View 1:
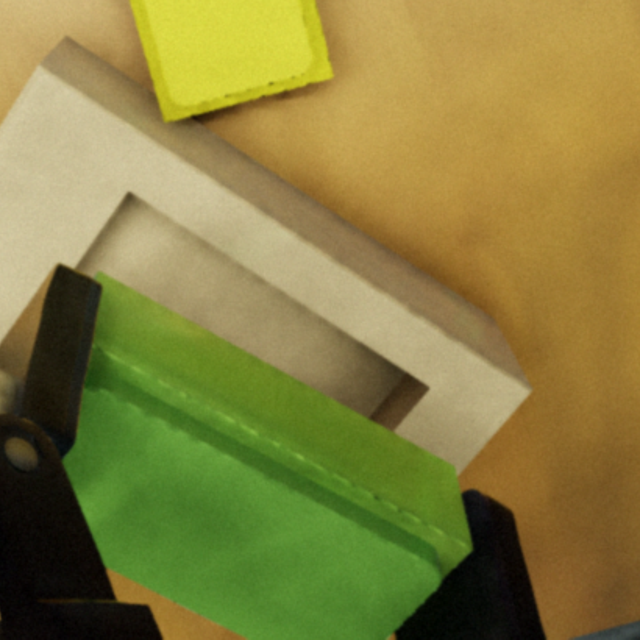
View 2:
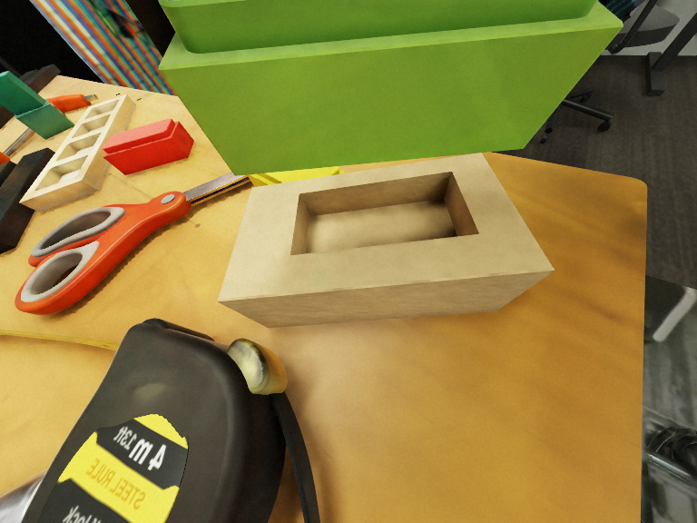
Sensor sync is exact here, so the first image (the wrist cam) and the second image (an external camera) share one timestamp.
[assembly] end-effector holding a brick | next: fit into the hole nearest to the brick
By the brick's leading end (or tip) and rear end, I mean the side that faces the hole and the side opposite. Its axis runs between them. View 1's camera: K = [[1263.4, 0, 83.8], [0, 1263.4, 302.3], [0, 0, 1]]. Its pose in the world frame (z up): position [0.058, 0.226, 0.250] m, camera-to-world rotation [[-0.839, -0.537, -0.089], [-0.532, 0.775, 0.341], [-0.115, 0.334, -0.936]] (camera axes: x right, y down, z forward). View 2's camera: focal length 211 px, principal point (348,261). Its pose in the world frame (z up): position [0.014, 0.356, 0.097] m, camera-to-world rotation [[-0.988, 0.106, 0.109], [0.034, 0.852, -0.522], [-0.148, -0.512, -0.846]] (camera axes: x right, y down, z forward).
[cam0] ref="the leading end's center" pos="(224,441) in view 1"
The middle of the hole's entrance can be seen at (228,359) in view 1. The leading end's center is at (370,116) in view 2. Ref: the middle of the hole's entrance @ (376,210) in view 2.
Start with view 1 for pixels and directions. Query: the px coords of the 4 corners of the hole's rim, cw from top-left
(126,189), (430,387), (322,517), (30,332)
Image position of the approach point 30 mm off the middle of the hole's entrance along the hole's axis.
(226,431)
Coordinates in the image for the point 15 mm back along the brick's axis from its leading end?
(222,502)
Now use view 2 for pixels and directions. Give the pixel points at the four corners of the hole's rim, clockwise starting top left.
(298,193), (451,171), (480,233), (290,255)
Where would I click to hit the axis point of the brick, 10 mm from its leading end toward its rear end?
(373,66)
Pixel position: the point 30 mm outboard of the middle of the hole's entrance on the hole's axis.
(371,128)
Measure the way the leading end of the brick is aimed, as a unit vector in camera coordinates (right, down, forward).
[0.04, 0.38, 0.92]
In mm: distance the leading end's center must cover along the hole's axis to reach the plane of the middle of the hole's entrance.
33 mm
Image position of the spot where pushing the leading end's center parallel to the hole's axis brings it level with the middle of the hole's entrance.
(375,211)
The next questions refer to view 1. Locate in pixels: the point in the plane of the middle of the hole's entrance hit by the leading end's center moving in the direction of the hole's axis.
(226,360)
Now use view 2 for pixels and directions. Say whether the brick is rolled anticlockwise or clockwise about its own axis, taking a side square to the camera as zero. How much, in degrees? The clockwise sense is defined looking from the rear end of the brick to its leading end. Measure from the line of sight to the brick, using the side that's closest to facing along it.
Anticlockwise, 9 degrees
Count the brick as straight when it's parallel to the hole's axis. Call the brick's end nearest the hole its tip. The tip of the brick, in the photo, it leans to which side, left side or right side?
left
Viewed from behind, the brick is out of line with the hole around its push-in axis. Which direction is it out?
Counterclockwise
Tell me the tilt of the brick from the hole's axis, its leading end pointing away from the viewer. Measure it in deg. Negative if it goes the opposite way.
+8
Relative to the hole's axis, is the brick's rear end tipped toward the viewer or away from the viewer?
Toward
